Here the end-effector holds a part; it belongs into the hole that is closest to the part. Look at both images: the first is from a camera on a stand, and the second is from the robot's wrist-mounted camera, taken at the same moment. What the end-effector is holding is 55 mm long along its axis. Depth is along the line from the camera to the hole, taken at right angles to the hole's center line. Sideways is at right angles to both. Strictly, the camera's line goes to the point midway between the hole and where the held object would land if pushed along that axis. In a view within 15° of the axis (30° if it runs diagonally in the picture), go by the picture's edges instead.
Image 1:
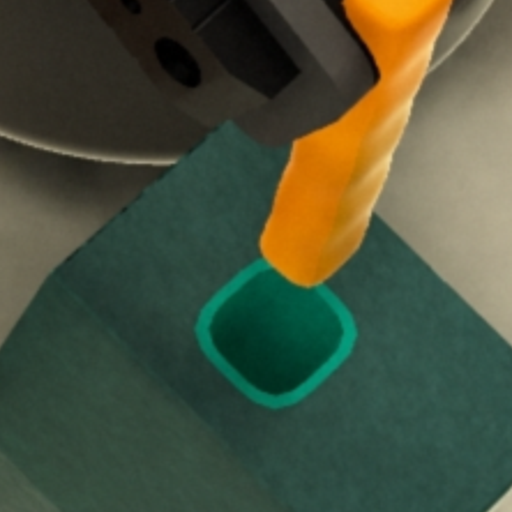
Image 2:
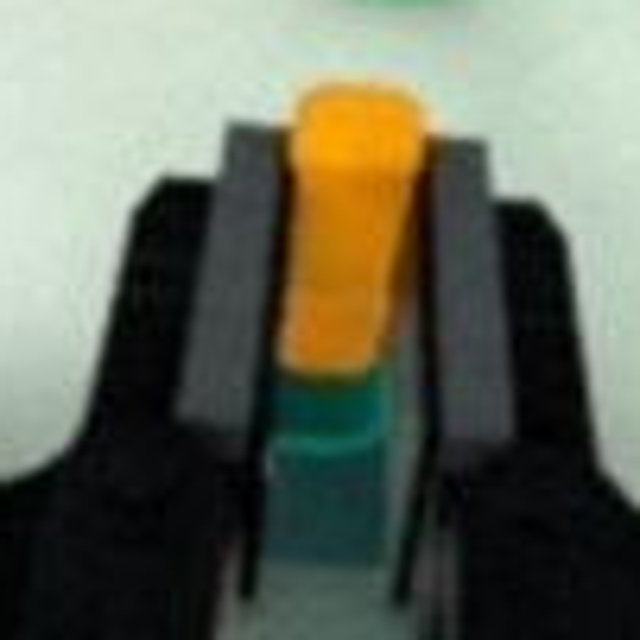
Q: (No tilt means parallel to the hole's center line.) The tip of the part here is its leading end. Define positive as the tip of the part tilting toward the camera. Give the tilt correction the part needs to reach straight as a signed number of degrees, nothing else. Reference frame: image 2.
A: 9

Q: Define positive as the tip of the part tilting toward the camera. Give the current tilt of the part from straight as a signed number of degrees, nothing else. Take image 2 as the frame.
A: -9

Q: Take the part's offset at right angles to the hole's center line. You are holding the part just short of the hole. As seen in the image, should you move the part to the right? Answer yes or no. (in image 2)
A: No

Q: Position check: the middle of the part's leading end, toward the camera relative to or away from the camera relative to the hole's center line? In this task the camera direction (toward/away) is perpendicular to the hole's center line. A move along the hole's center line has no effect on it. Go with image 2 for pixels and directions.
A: toward

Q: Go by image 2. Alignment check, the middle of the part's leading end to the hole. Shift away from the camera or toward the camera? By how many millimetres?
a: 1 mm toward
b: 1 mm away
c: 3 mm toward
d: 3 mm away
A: d

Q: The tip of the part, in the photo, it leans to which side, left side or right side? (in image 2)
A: left

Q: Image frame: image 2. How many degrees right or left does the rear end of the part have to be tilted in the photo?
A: 3° left.
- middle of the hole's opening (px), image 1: (276, 330)
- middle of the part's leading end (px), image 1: (308, 247)
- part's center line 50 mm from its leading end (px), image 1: (393, 10)
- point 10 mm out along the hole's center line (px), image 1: (304, 294)
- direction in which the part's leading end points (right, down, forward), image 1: [-0.18, 0.53, 0.83]
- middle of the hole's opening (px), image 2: (317, 392)
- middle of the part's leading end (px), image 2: (326, 339)
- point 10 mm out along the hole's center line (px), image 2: (316, 356)
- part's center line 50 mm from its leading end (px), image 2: (358, 148)
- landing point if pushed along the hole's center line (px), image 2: (328, 411)
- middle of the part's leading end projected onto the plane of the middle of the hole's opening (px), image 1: (252, 321)

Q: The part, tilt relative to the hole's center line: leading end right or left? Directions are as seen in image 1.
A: right

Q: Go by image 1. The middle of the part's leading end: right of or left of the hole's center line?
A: left

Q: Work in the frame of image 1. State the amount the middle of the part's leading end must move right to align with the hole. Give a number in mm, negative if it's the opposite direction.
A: 3
